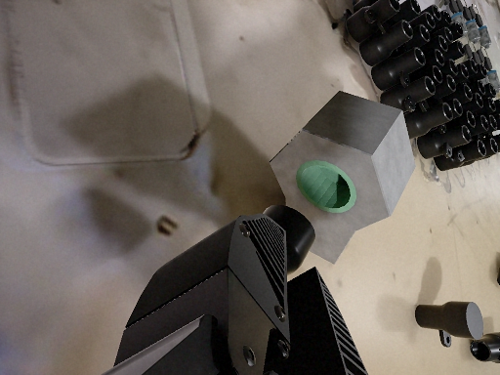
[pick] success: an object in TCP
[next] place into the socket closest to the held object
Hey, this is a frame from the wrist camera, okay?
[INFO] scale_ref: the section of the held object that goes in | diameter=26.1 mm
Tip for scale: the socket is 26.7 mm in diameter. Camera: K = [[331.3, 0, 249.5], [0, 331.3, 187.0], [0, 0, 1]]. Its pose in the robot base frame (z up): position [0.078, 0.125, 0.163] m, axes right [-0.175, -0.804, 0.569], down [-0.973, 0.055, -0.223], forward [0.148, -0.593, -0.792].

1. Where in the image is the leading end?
[288, 227]
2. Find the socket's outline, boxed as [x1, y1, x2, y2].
[300, 165, 350, 208]
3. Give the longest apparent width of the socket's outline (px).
54 px
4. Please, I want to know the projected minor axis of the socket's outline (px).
37 px
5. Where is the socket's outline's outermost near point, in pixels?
[336, 171]
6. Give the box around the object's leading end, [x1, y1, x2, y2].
[263, 204, 315, 247]
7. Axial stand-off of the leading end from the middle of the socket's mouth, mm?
31.0 mm
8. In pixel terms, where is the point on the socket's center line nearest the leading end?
[294, 228]
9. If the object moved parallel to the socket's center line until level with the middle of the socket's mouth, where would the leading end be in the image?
[318, 187]
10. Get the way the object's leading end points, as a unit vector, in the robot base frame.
[0.58, -0.81, -0.08]
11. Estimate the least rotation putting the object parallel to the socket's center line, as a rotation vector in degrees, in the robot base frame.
[-4, -2, -2]
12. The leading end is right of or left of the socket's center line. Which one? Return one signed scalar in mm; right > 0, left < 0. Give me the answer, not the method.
-2.5
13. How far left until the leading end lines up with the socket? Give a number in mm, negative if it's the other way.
-2.5
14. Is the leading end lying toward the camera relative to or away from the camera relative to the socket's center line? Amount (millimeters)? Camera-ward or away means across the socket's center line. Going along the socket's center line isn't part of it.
Away, 2.3 mm
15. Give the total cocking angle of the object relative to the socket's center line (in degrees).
5°
